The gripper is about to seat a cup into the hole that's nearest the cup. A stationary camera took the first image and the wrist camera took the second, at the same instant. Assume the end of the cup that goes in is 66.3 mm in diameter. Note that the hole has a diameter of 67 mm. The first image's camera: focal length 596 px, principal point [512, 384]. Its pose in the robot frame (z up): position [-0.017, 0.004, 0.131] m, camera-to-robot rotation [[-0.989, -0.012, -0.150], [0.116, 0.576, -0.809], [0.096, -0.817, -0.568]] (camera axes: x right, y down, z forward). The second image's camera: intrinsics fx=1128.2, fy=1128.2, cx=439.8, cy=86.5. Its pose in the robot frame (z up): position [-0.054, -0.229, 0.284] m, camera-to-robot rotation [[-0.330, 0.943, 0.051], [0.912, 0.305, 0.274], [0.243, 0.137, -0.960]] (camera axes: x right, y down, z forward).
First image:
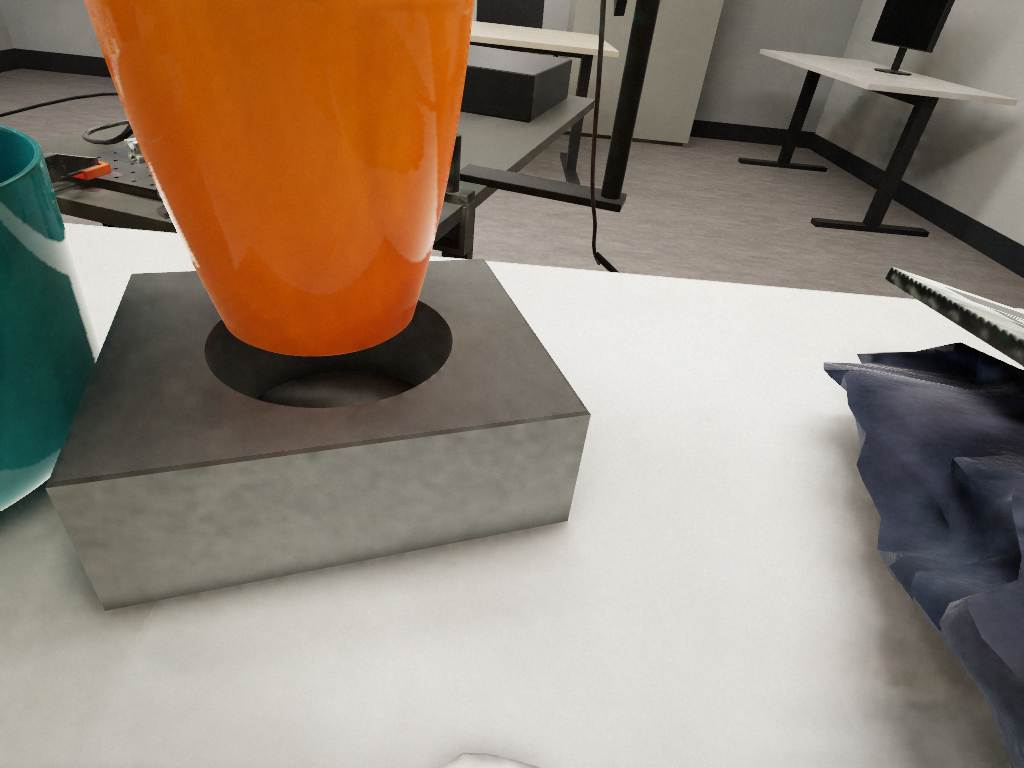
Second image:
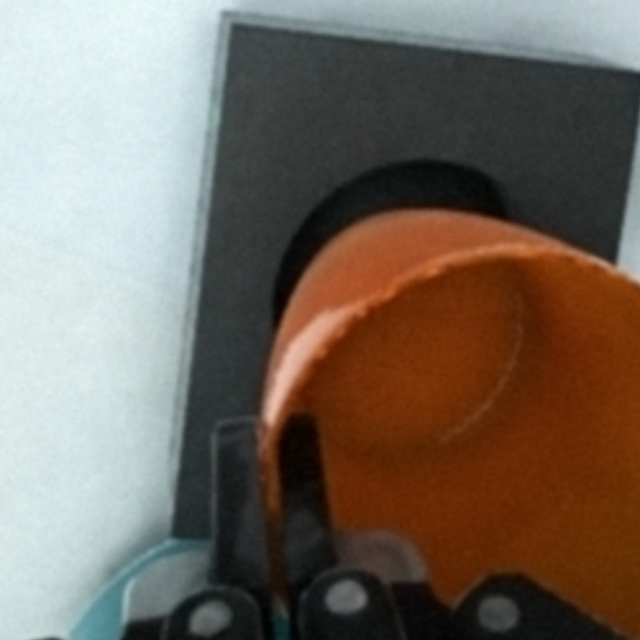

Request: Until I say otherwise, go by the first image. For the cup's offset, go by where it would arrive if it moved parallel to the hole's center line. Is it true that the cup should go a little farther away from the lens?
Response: No
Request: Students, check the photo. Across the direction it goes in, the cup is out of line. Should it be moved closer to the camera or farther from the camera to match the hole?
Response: Closer
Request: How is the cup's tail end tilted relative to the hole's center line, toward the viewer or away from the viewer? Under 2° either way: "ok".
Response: ok
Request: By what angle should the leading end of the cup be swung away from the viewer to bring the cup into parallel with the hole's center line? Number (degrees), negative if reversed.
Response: 0
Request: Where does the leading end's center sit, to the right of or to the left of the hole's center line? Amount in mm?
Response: Left, 2.6 mm
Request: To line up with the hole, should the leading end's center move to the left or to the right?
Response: Right
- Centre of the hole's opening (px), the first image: [334, 336]
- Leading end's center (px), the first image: [322, 310]
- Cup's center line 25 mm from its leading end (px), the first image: [314, 225]
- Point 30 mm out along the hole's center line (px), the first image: [326, 235]
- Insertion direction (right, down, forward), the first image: [-0.10, 0.82, 0.57]
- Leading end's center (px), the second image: [403, 320]
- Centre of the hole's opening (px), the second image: [418, 302]
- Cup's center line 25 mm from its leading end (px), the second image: [429, 362]
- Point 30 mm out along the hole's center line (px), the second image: [451, 349]
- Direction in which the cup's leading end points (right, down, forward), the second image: [-0.24, -0.14, 0.96]
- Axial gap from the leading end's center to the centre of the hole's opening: 6.1 mm
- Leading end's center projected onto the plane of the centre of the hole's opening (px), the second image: [398, 311]
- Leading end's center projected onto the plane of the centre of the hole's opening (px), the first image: [324, 329]
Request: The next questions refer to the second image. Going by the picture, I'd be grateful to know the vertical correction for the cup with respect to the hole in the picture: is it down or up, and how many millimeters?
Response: Up, 1.8 mm
